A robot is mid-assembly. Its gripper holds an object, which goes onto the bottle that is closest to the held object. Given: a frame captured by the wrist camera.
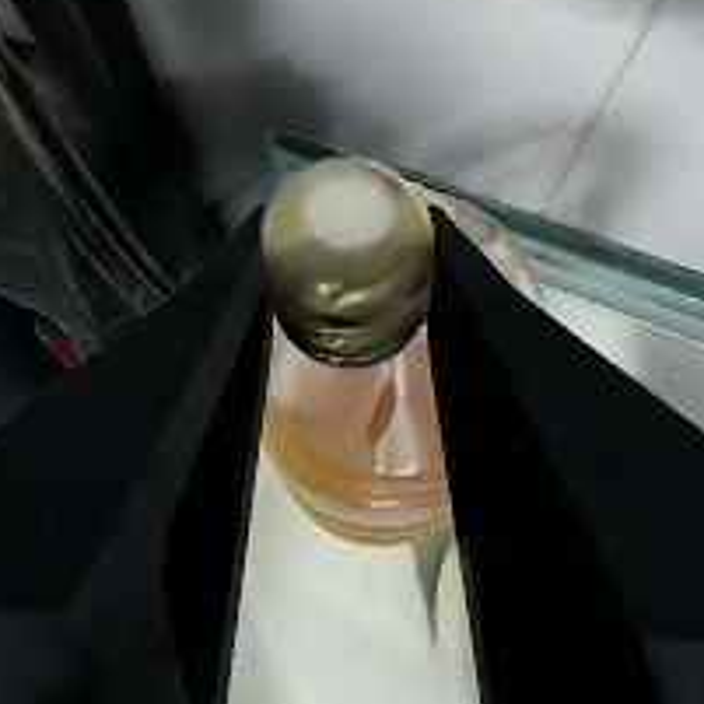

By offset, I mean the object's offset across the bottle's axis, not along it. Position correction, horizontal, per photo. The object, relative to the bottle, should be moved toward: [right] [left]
Right
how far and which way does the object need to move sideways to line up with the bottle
9.5 mm right
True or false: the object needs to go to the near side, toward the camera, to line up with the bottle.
False
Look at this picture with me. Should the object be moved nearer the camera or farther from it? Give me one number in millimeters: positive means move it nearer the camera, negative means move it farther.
-11.9 mm
